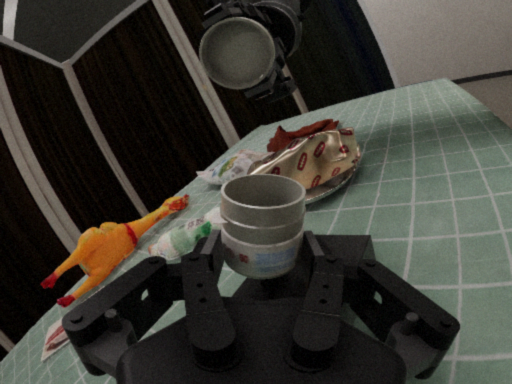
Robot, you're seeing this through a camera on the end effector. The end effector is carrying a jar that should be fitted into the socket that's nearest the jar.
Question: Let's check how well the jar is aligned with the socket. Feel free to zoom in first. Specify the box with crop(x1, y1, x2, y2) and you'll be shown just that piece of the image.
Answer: crop(160, 150, 390, 380)
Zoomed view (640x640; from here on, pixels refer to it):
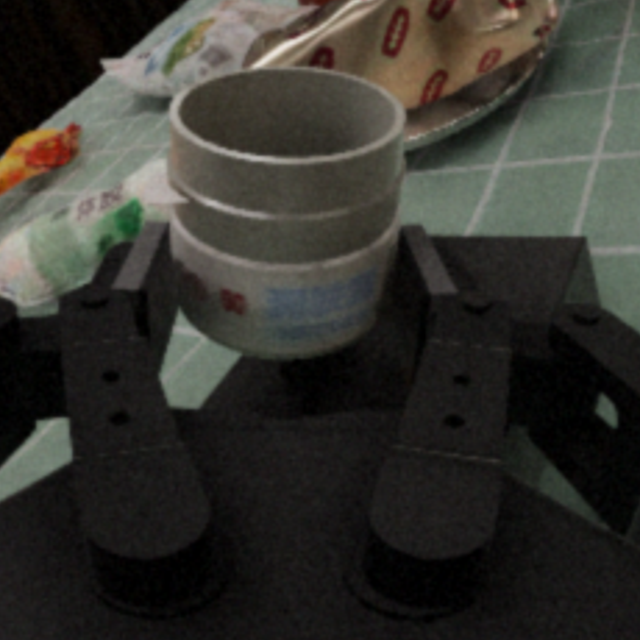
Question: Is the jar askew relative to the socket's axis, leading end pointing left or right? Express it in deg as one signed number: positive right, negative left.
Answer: -24
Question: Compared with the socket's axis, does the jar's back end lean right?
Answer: Yes
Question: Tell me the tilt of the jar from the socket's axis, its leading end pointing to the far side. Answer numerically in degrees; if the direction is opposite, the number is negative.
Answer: 8
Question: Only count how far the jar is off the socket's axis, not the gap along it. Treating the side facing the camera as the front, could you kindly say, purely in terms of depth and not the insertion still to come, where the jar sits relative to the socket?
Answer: Behind it
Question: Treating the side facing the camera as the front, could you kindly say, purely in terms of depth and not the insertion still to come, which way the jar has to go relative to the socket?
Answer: Toward the front
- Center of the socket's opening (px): (377, 339)
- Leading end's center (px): (282, 292)
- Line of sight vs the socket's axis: 49°
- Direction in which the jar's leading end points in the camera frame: [-0.01, 0.91, 0.41]
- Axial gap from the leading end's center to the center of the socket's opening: 21.8 mm
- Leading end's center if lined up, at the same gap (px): (344, 274)
